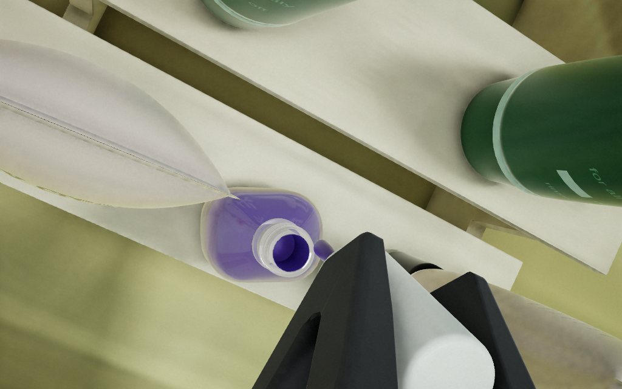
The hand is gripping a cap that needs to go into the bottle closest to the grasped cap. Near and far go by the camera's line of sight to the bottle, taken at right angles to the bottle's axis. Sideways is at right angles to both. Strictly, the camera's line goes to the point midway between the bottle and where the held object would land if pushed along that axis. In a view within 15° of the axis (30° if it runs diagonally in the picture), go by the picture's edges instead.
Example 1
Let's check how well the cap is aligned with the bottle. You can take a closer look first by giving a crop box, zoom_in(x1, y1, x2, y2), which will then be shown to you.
zoom_in(230, 170, 380, 320)
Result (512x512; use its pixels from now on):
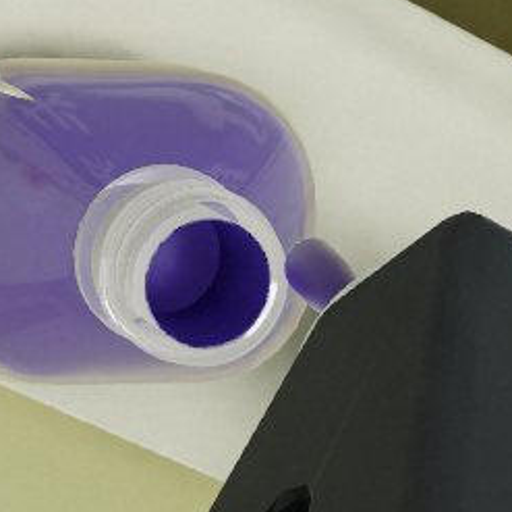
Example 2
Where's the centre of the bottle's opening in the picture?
(208, 283)
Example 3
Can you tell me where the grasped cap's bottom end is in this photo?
(306, 260)
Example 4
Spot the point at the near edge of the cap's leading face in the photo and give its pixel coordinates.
(283, 246)
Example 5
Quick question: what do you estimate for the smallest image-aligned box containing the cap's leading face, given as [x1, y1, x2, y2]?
[279, 232, 334, 287]
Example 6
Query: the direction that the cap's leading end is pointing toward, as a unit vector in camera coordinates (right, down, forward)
[-0.25, -0.20, 0.95]
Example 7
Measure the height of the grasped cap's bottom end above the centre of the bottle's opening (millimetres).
6
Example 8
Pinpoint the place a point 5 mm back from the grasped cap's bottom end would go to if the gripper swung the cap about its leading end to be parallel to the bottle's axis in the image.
(330, 272)
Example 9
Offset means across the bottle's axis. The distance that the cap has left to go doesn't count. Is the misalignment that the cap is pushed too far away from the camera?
Yes
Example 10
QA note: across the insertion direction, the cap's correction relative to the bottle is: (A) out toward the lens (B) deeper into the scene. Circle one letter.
A
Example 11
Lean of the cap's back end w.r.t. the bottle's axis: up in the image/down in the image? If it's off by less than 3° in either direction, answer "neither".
Down
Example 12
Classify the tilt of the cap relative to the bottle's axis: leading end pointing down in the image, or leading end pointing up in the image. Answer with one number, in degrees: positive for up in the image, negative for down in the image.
7
